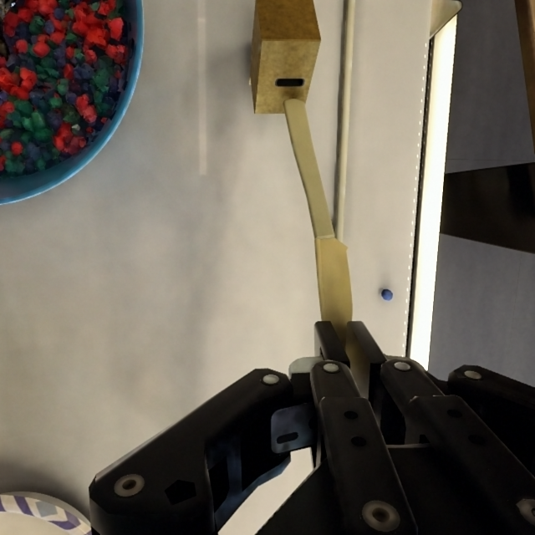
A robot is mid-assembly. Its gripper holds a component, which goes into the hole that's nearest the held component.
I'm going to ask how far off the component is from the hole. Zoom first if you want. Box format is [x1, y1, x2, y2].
[240, 70, 340, 170]
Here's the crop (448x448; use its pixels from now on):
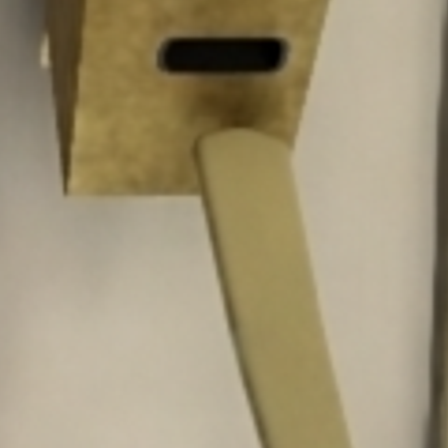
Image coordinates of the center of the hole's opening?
[223, 55]
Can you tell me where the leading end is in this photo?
[237, 132]
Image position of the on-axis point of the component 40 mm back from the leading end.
[284, 411]
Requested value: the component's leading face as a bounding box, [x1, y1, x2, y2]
[196, 121, 277, 144]
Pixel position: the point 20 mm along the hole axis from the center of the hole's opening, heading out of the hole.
[244, 194]
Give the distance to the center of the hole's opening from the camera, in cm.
23.3 cm
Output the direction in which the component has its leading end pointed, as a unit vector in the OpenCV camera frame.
[-0.11, -0.92, 0.39]
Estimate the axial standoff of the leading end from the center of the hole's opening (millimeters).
2.1 mm
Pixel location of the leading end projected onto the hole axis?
[225, 69]
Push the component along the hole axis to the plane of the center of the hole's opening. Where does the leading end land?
[235, 118]
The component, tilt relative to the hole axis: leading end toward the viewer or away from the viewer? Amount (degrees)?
Away, 1 degree
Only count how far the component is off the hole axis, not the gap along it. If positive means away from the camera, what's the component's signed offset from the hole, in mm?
+9.9 mm
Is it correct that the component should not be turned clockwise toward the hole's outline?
Yes
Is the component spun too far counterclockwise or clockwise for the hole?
Clockwise
